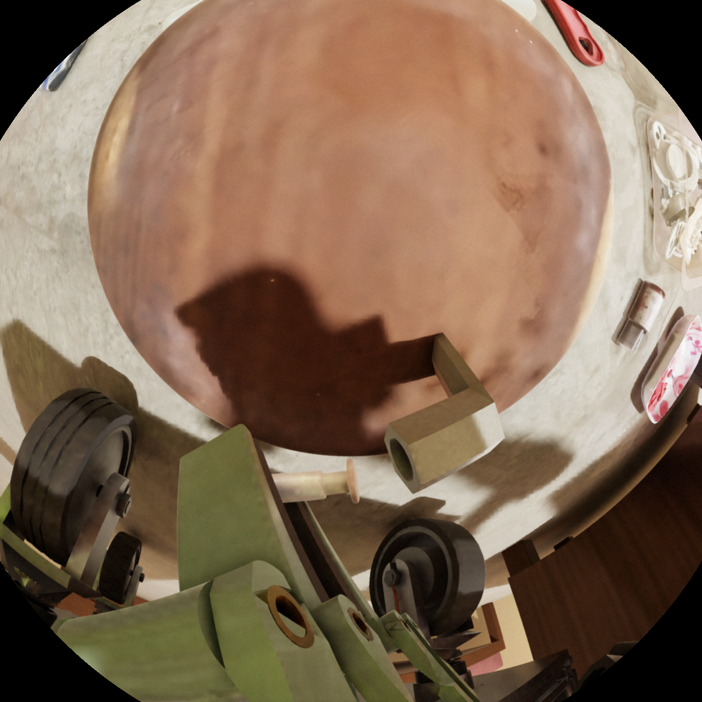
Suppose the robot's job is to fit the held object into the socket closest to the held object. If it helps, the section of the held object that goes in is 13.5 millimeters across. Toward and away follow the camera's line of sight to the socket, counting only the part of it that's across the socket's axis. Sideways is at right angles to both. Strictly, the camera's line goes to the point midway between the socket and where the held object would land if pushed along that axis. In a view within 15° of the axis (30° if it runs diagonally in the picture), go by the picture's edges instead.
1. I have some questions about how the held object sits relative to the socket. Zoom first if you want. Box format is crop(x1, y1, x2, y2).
crop(240, 350, 490, 600)
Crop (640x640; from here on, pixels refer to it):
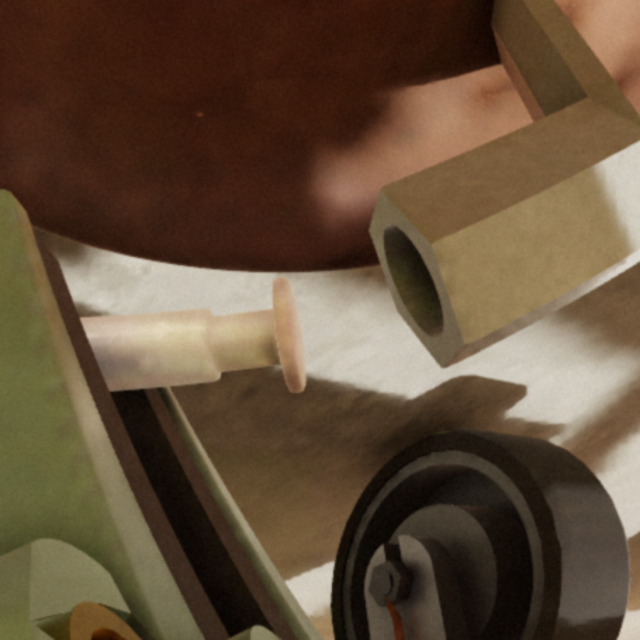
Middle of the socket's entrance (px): [412, 282]
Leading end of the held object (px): [300, 333]
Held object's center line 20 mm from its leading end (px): [129, 352]
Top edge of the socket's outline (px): [387, 226]
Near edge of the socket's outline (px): [430, 273]
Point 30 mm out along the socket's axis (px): [174, 373]
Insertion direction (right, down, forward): [0.92, -0.28, 0.26]
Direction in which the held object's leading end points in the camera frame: [0.99, -0.17, -0.02]
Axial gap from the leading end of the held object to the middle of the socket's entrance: 15 mm
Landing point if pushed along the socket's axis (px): [418, 283]
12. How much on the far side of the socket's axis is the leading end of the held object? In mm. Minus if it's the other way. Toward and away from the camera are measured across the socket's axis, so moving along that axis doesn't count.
-2
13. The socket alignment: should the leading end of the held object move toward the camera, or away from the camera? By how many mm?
Away, 2 mm
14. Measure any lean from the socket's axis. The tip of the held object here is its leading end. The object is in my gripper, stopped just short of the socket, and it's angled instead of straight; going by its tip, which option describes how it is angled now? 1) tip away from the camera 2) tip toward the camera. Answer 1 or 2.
2
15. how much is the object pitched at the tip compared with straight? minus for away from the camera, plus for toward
+12°
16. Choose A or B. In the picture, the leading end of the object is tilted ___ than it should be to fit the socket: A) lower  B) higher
A
